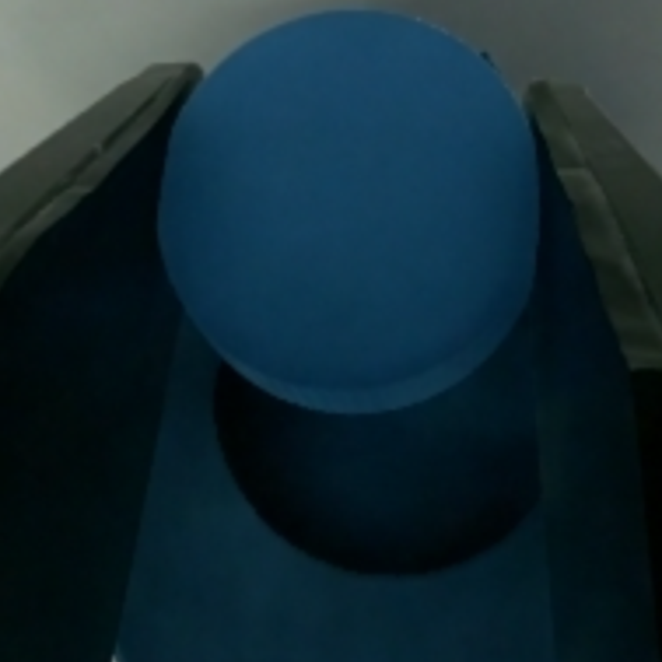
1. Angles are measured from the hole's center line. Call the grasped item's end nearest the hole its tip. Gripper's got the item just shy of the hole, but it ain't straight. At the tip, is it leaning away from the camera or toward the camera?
Away

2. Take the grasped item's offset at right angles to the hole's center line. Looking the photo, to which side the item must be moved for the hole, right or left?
Right

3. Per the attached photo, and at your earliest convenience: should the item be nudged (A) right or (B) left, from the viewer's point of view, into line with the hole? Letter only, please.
A

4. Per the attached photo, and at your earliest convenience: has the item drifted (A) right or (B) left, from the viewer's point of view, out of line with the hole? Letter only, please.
B

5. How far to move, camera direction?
5.4 mm toward the camera.

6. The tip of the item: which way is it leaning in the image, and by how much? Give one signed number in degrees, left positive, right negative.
-7°
